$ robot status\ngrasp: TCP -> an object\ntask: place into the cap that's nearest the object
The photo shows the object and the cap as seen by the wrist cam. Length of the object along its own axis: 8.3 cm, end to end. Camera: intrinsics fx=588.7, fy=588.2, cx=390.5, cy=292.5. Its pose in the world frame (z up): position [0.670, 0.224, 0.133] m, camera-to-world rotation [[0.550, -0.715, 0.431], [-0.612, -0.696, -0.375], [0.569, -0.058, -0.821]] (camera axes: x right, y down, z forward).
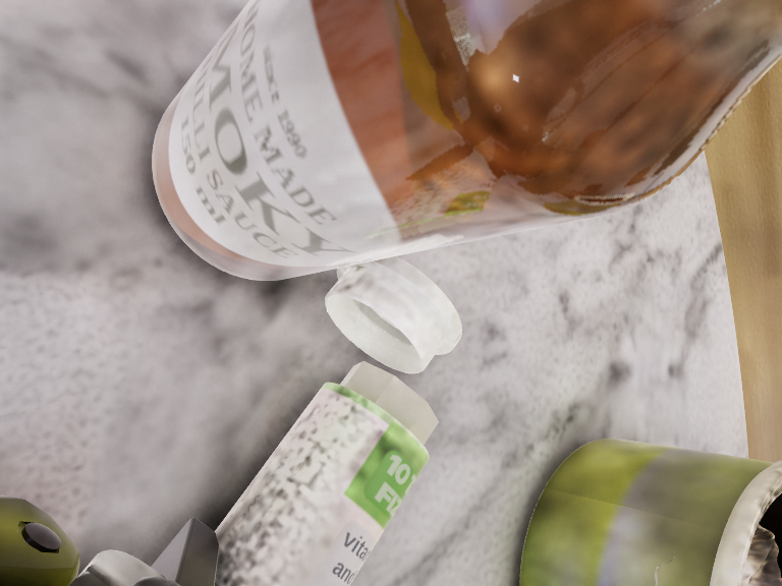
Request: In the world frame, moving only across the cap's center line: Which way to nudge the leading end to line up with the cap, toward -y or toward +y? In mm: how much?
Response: 13 mm +y
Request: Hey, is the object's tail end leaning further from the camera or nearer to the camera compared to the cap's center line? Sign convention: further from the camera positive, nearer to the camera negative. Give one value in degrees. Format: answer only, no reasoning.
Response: 1
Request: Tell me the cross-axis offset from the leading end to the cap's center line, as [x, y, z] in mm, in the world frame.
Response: [0.1, 12.8, -2.1]
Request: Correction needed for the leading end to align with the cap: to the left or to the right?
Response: Left
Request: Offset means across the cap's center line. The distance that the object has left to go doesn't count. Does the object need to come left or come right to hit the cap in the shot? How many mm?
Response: Left, 12 mm
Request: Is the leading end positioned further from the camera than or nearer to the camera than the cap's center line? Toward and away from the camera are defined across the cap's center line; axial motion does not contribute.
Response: Further
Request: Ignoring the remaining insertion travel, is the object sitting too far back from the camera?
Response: Yes.
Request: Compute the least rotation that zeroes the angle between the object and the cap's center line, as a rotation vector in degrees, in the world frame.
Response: [0, 1, -1]
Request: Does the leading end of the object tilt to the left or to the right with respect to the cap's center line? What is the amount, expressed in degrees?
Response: 1° left
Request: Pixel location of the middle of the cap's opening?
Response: (373, 335)
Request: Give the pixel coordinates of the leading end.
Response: (395, 392)
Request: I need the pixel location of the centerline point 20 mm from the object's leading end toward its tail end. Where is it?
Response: (345, 465)
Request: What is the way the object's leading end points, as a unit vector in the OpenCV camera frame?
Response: [0.56, -0.73, 0.39]
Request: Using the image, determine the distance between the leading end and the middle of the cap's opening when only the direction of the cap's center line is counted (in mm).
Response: 7
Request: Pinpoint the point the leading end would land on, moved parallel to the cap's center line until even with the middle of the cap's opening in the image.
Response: (411, 371)
